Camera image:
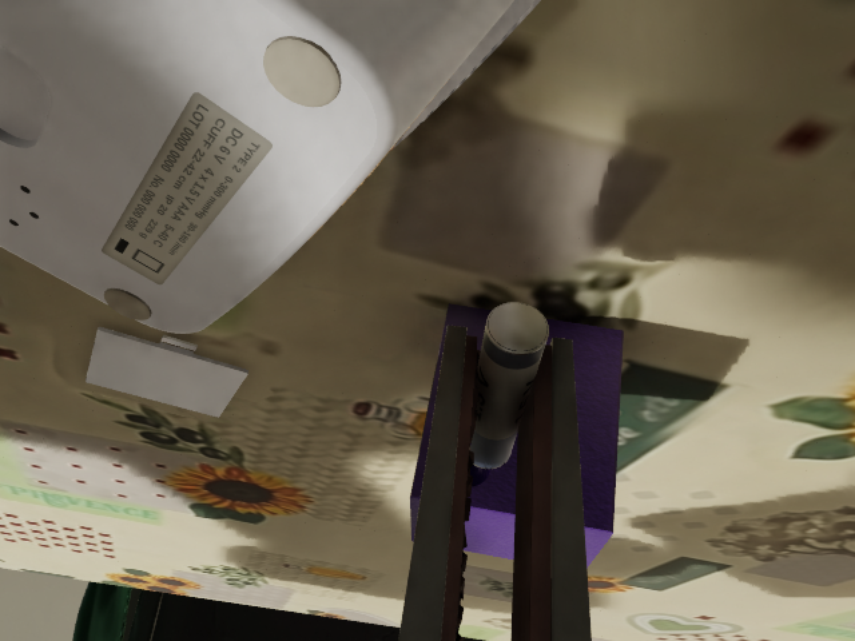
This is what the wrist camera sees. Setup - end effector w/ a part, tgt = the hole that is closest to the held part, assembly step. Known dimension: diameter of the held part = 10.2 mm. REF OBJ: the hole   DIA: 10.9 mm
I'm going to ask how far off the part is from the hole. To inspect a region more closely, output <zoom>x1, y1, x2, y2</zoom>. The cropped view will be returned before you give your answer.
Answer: <zoom>400, 350, 690, 640</zoom>
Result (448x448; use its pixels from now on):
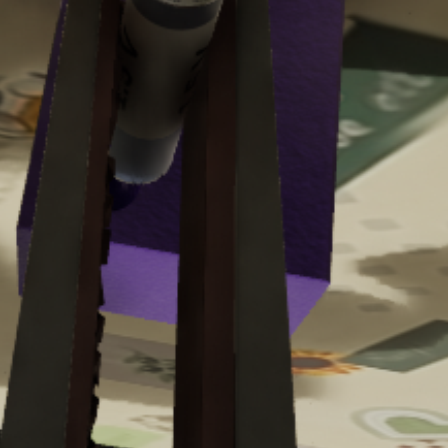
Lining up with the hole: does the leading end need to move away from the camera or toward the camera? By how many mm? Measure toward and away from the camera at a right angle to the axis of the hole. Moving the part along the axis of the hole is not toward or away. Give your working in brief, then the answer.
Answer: Leading end at (133, 154), hole at (107, 178)
Gap along the axis ≈ 30.4 mm
Pushed straight in, it lands at (119, 228)
Its miss has a component of 46.3 px toward the camera
Scale that way ≈ 6.05 px/mm
Offset = 46.3 / 6.05 = 7.7 mm
Answer: Away, 7.7 mm
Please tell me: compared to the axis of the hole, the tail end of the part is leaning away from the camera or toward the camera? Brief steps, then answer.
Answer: Leading end at (133, 154)
30 mm back along its center line: (164, 35)
If it were straight, that would be at (153, 52)
The difference has a component of 19.6 px away from the camera
At about 7.81 px/mm, that's 19.6 / 7.81 = 2.5 mm
Its tail end leans asin(2.5 / 30) = 5° that way, so its leading end points toward the camera
Answer: Away
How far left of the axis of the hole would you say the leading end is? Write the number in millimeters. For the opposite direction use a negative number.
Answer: -3.2
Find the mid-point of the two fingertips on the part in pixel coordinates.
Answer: (158, 25)
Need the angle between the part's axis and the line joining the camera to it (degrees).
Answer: 27°
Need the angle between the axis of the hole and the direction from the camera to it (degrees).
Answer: 21°
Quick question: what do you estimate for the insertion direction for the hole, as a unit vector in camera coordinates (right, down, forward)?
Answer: [-0.01, 0.53, 0.85]
